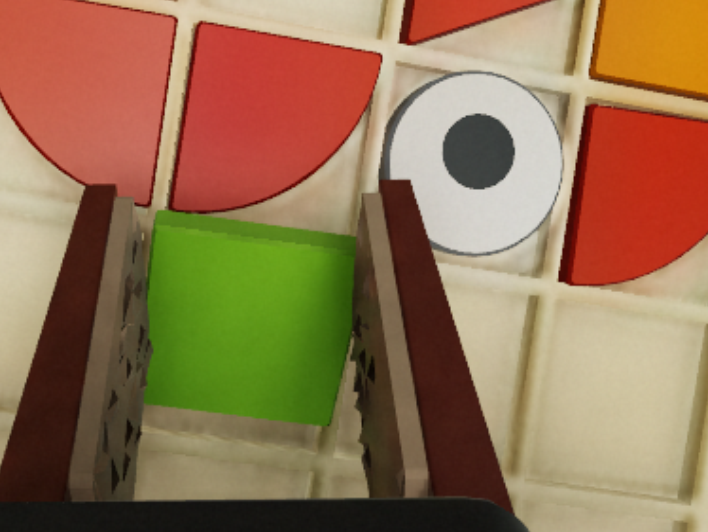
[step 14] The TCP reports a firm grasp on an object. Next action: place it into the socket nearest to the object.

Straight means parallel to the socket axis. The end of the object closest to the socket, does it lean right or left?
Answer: It leans right.
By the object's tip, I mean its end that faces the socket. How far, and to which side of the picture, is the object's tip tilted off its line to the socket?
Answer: 7° to the right
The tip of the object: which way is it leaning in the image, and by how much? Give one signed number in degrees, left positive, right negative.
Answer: -7°
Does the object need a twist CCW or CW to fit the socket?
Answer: It needs a 2° twist CW.
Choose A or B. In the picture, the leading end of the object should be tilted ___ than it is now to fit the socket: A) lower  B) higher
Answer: A
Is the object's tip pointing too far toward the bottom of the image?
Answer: No
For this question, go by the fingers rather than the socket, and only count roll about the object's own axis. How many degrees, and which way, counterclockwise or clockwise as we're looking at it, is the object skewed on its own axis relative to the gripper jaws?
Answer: 10 degrees clockwise
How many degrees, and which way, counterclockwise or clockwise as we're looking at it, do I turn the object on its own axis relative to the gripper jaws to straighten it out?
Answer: 10 degrees counterclockwise
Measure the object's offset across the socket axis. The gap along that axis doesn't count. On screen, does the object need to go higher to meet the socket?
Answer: No
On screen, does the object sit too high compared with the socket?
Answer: Yes
